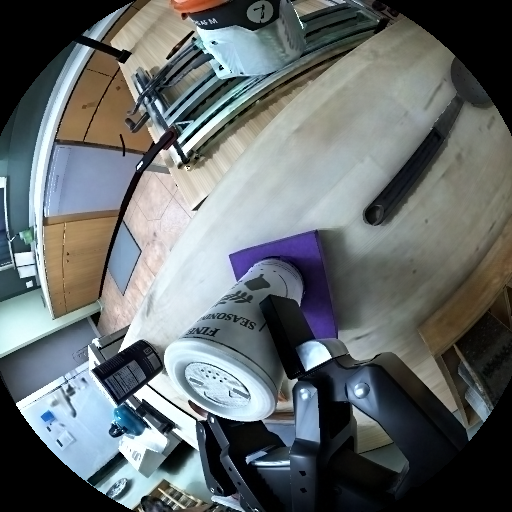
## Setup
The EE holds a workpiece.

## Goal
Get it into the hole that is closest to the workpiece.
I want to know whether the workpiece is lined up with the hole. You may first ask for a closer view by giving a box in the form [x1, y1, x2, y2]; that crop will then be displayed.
[130, 220, 350, 440]
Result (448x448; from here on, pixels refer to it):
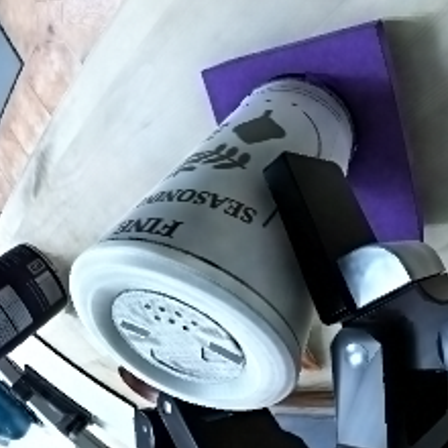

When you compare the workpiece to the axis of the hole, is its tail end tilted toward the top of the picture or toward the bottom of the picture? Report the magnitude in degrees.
2.6° down

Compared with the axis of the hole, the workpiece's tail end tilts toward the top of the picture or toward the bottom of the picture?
down

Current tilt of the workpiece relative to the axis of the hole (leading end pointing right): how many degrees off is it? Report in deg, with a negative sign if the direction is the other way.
-4.3
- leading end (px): x=293, y=135
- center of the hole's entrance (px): x=297, y=132
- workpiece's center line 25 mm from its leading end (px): x=278, y=162
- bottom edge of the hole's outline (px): x=295, y=185
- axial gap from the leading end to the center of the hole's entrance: 6.5 mm
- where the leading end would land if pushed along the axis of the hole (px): x=297, y=130
